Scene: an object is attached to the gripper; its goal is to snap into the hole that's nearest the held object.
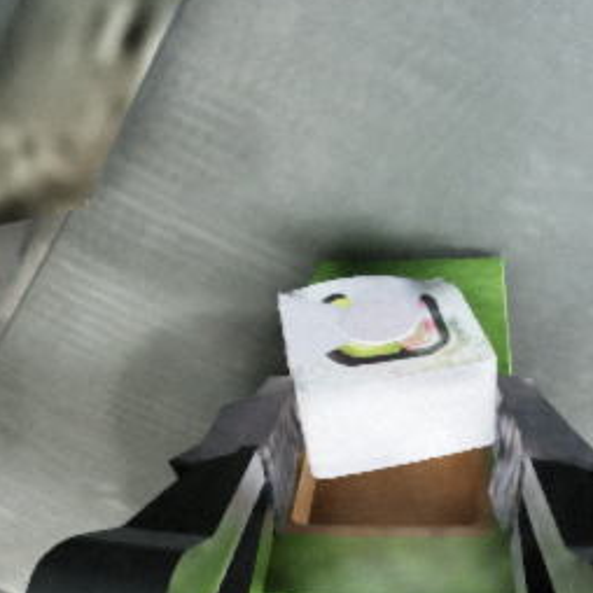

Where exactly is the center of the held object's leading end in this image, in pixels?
(386, 404)
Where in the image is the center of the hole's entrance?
(390, 460)
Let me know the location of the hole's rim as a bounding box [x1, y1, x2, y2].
[290, 401, 478, 525]
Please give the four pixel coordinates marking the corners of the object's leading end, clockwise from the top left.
(288, 366), (445, 338), (498, 444), (313, 482)
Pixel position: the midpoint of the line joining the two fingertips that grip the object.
(397, 398)
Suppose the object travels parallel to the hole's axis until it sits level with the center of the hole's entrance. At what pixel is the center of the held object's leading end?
(391, 459)
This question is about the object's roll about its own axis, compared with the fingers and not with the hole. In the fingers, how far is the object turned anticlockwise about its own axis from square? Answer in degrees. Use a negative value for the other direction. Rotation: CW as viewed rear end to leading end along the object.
14.0
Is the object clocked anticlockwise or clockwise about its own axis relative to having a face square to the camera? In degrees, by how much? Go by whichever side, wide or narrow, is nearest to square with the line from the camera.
Anticlockwise, 9.1°
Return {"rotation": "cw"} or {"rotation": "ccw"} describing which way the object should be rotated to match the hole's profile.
{"rotation": "cw"}
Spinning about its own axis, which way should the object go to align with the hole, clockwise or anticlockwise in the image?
It should go clockwise.
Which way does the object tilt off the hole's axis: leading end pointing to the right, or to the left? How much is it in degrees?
Left, 0.1°
